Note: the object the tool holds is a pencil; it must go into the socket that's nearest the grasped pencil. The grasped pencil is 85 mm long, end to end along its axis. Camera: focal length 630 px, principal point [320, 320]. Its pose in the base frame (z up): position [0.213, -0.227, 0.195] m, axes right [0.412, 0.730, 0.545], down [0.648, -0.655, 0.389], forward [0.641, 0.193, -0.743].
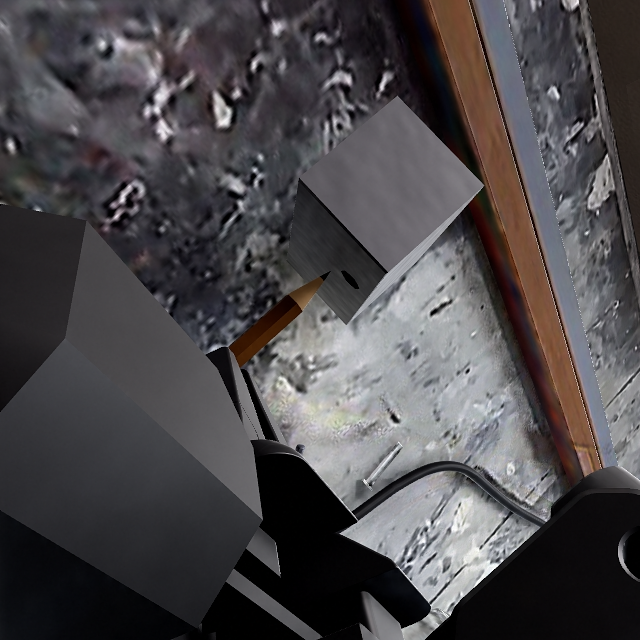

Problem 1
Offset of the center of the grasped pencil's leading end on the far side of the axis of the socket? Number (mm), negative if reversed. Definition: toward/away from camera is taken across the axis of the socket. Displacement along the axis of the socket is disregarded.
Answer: -2.9
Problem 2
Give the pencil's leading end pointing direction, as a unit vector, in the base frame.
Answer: [-0.01, 1.00, 0.00]
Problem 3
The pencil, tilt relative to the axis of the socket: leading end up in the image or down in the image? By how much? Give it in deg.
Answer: Up, 0.3°
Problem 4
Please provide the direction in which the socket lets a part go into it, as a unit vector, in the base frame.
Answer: [0.00, 1.00, 0.00]
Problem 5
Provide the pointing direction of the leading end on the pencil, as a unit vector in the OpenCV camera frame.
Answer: [0.73, -0.66, 0.19]
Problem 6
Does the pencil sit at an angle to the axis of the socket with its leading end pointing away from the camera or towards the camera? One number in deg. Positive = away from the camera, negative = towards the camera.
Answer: -0.3
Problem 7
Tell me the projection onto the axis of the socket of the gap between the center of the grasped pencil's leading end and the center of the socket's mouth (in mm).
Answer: 3.3 mm
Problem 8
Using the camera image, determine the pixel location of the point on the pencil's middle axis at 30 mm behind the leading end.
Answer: [256, 337]
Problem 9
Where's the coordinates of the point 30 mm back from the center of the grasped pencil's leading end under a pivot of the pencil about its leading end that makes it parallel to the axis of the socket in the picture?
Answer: [256, 336]
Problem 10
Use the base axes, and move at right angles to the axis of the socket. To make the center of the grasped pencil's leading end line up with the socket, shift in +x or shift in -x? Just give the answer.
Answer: +x
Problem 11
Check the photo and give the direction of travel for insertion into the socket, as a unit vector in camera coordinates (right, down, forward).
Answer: [0.73, -0.66, 0.19]
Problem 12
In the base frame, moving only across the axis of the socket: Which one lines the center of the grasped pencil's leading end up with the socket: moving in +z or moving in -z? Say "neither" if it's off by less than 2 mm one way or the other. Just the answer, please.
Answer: neither
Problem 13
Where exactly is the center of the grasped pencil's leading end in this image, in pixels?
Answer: [331, 270]
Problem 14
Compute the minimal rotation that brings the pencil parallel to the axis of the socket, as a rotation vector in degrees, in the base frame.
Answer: [0, 0, 0]
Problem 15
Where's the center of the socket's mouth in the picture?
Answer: [350, 279]
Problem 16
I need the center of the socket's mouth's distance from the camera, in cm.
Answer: 19.3 cm
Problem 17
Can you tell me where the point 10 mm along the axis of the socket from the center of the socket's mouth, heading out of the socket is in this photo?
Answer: [326, 301]
